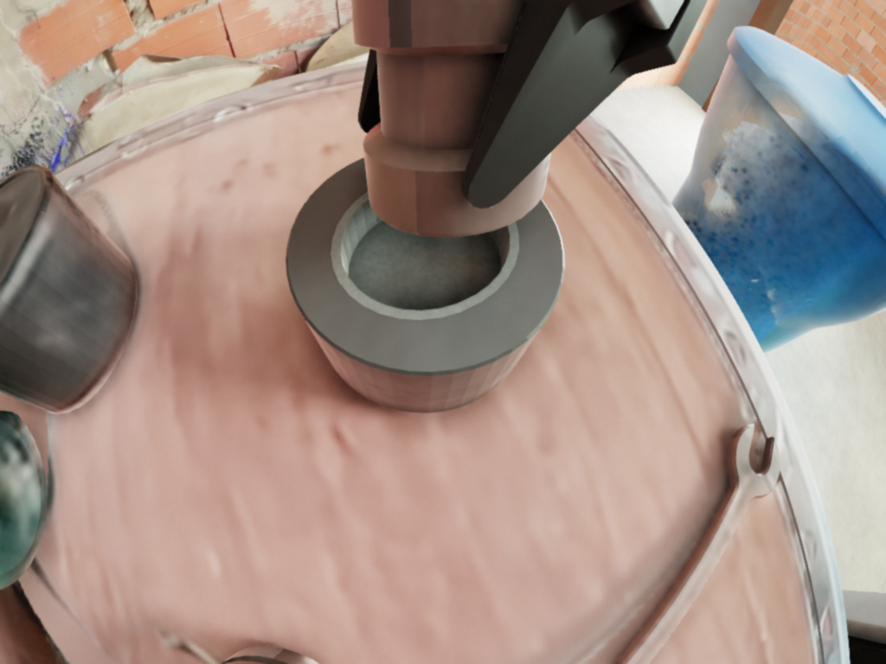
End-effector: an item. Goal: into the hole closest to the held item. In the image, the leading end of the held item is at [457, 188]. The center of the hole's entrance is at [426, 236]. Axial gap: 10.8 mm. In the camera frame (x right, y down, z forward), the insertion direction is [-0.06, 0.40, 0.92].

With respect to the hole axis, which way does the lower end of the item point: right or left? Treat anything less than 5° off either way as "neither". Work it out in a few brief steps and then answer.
Lower end at [457, 188]
30 mm back along its center line: [448, 36]
If it were straight, that would be at [474, 52]
The difference has a component of 26.8 px left
At about 6.64 px/mm, that's 26.8 / 6.64 = 4.0 mm
Its top leans asin(4.0 / 30) = 8° that way, so its lower end points right
=> Right
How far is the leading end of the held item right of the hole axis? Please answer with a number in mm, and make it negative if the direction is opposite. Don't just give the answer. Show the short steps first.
Lower end at [457, 188], hole at [426, 236]
Gap along the axis ≈ 10.8 mm
Pushed straight in, it lands at [453, 222]
Its miss has a component of 25.9 px right
Scale that way ≈ 4.68 px/mm
Offset = 25.9 / 4.68 = 5.5 mm
=> +5.5
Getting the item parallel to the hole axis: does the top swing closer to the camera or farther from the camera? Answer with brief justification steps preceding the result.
If it were straight, the item would be seen about 44° from end-on
It's seen about 59° from end-on
Its top leans 59 - 44 = 15° farther from the camera, so its lower end points closer to the camera
=> Closer
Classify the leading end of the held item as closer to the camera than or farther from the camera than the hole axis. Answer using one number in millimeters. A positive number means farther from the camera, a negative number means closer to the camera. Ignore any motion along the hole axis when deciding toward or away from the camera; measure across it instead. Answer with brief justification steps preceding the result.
Lower end at [457, 188], hole at [426, 236]
Gap along the axis ≈ 10.8 mm
Pushed straight in, it lands at [453, 222]
Its miss has a component of 15.9 px farther from the camera
Scale that way ≈ 3.63 px/mm
Offset = 15.9 / 3.63 = 4.4 mm
=> +4.4
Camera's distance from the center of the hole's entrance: 8.5 cm
